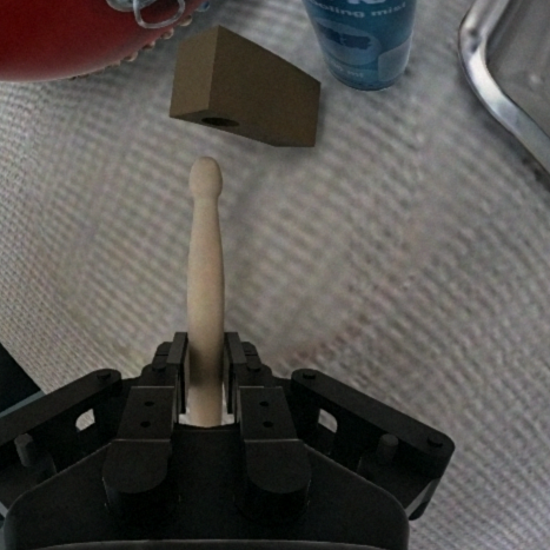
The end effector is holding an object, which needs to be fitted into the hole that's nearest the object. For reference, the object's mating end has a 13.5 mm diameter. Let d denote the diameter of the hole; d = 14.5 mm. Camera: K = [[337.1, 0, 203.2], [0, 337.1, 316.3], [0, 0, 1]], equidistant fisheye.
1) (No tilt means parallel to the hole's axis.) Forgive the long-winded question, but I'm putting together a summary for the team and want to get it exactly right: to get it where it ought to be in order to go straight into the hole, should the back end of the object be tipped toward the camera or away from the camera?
Away

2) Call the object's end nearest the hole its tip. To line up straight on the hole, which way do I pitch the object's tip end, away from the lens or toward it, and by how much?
Toward the lens, 4°

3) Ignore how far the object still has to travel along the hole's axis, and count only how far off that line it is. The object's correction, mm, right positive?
4.1 mm

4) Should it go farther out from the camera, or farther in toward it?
Farther in toward the camera, 8.2 mm.

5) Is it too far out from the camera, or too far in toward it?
Too far out from the camera, 8.2 mm.

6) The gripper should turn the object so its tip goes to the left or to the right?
So the tip goes to the right.

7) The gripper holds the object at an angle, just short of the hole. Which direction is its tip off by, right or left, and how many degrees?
Left, 7 degrees
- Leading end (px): (205, 156)
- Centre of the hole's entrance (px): (220, 122)
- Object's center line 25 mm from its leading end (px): (206, 217)
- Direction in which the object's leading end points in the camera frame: [0.00, -0.96, -0.28]
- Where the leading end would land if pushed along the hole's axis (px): (209, 125)
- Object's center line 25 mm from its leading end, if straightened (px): (199, 217)
